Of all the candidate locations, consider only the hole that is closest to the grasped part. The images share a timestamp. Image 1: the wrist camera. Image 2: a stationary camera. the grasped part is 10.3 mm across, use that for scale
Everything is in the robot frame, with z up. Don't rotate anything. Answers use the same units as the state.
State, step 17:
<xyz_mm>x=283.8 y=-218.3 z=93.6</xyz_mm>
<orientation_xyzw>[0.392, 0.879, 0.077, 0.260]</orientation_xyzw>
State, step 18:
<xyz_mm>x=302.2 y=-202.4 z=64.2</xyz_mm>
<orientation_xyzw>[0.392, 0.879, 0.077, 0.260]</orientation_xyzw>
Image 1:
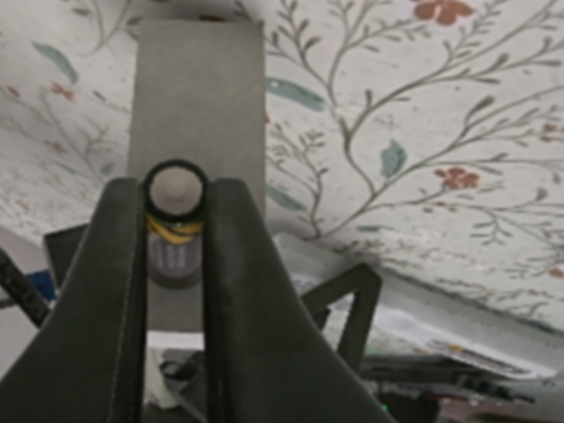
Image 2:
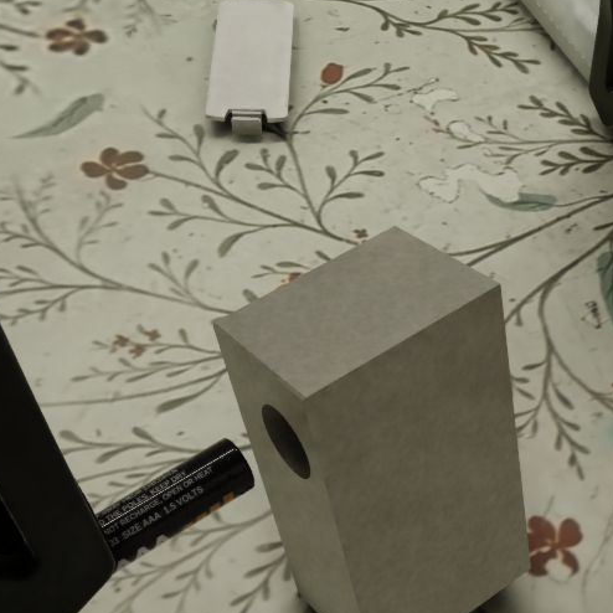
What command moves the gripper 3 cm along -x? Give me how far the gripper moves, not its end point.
x=-30.0 y=0.0 z=0.0

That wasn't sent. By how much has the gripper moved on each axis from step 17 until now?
x=18.4 y=15.9 z=-29.4
